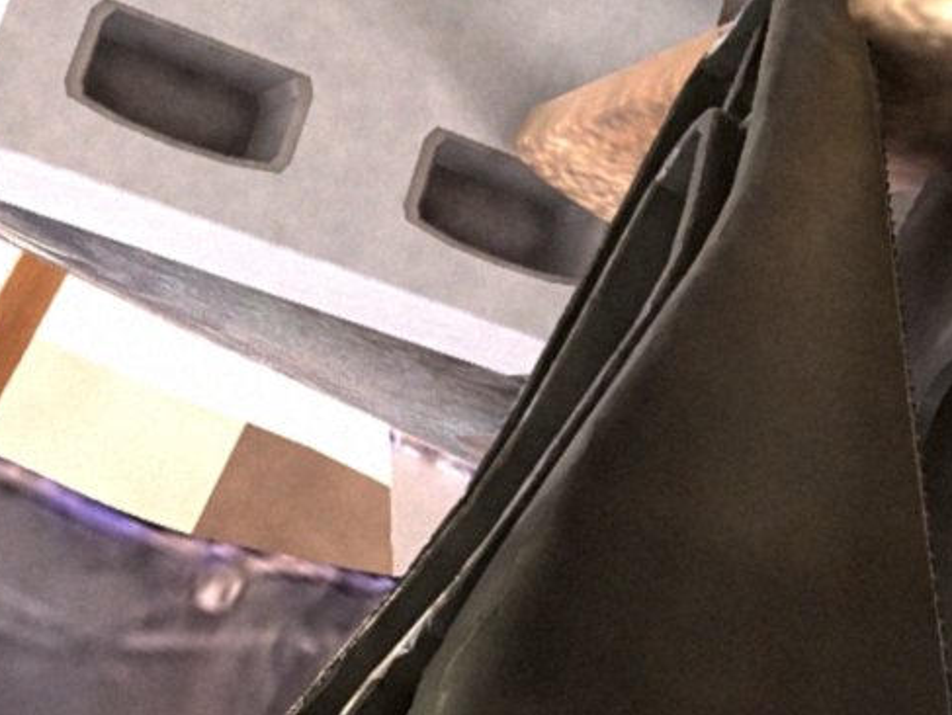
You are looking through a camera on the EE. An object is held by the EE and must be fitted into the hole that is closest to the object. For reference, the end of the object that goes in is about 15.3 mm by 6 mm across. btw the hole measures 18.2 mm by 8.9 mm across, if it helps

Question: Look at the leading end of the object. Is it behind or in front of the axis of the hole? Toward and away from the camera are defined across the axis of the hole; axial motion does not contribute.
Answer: Behind

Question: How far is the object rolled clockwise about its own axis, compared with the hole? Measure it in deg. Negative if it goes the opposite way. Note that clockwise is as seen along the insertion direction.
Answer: 14

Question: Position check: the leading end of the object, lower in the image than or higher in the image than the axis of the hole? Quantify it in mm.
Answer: Higher, 2 mm

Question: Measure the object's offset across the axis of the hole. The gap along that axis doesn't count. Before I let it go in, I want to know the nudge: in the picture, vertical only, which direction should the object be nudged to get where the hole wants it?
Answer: Down

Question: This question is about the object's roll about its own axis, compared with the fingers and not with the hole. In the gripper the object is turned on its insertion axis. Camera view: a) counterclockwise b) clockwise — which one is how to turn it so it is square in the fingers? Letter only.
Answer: a

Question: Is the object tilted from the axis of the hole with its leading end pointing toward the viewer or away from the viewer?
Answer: Away

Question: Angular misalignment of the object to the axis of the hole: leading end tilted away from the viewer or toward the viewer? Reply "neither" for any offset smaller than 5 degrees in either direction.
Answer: Away

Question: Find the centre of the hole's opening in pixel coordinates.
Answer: (513, 213)

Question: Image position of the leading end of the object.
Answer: (587, 171)

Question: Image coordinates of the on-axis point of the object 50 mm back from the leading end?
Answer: (790, 113)

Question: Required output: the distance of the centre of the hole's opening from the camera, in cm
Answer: 20.0 cm

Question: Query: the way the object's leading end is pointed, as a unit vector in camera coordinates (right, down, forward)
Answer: [-0.34, 0.16, 0.93]

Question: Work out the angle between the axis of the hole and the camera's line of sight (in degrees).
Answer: 24 degrees

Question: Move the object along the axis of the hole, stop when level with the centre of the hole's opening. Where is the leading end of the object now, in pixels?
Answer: (579, 173)
